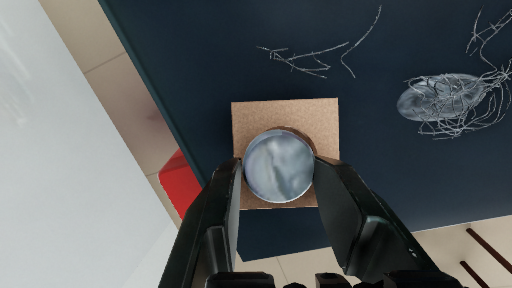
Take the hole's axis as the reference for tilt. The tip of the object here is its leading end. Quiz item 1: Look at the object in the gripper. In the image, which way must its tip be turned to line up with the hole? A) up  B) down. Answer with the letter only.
B
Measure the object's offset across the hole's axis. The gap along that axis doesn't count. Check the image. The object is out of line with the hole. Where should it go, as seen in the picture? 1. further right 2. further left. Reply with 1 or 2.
1
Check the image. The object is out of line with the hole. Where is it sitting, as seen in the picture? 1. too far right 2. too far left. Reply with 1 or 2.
2
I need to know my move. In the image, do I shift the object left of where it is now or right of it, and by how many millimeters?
Right of it, 4.3 mm
